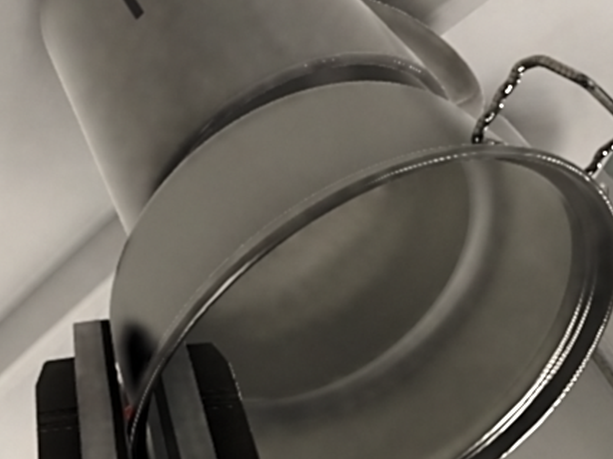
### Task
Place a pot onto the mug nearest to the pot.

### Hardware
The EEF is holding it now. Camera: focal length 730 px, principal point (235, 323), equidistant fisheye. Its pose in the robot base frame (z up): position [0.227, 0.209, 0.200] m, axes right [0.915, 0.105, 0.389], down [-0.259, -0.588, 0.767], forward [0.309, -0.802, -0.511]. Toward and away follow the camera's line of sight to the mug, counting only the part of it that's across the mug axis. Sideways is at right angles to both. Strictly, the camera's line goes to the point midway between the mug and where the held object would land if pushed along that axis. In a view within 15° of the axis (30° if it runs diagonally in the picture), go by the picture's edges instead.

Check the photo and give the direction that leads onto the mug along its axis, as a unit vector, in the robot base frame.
[0.00, 0.00, -1.00]

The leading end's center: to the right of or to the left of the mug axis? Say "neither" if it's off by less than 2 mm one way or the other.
left

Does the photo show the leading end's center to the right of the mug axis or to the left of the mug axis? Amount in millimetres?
left, 6.6 mm

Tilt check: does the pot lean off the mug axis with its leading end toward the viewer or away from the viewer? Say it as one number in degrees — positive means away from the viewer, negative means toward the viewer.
12

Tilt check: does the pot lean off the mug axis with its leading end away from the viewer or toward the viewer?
away

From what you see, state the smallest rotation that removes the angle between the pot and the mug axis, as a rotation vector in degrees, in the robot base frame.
[11, 3, 0]

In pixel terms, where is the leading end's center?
(314, 269)

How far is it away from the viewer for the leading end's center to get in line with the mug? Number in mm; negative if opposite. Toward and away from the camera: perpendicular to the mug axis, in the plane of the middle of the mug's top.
5.2

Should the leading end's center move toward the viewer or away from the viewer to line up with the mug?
away

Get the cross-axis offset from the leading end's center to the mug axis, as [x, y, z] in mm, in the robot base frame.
[8.3, -1.0, 0.0]

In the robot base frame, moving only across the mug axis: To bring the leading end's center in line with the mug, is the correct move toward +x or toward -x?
+x

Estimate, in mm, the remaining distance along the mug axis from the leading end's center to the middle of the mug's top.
19.2 mm

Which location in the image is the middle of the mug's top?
(307, 203)

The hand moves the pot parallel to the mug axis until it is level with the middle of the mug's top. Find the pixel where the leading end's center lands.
(275, 207)
